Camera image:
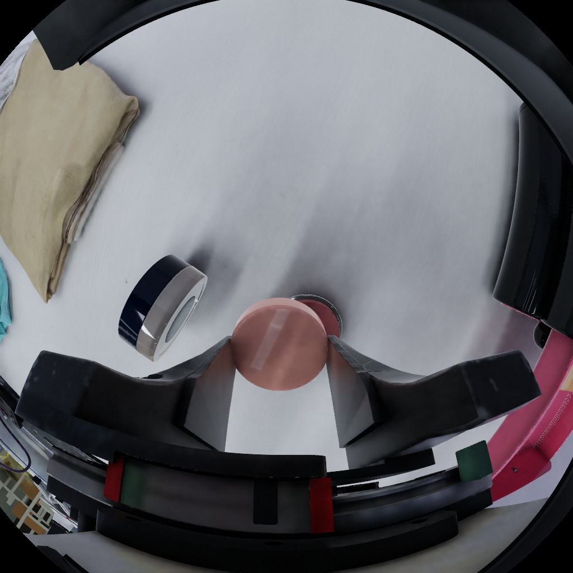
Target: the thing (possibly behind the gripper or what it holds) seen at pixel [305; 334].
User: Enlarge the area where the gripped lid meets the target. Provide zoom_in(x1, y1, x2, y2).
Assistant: zoom_in(200, 230, 430, 460)
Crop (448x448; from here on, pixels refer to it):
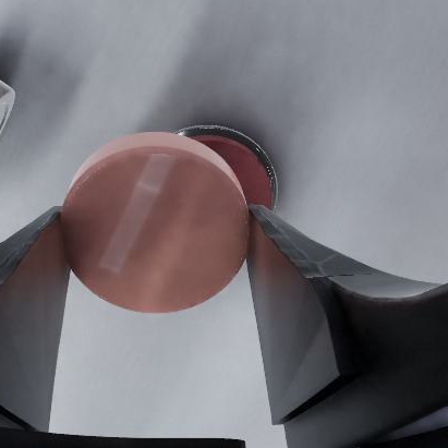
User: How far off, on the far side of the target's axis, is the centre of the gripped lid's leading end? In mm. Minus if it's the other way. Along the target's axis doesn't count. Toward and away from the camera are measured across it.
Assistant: -8.2
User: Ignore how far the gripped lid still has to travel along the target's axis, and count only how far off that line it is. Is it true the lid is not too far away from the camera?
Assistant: Yes
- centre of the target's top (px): [206, 203]
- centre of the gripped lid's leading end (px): [155, 218]
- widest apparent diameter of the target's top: 134 px
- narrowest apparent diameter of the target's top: 118 px
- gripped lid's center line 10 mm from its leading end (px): [155, 233]
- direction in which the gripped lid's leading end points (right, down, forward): [-0.01, -0.25, 0.97]
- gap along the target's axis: 24.3 mm
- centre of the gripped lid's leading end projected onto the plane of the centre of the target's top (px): [156, 186]
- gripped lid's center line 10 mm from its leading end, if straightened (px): [154, 233]
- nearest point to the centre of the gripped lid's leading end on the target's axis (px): [212, 237]
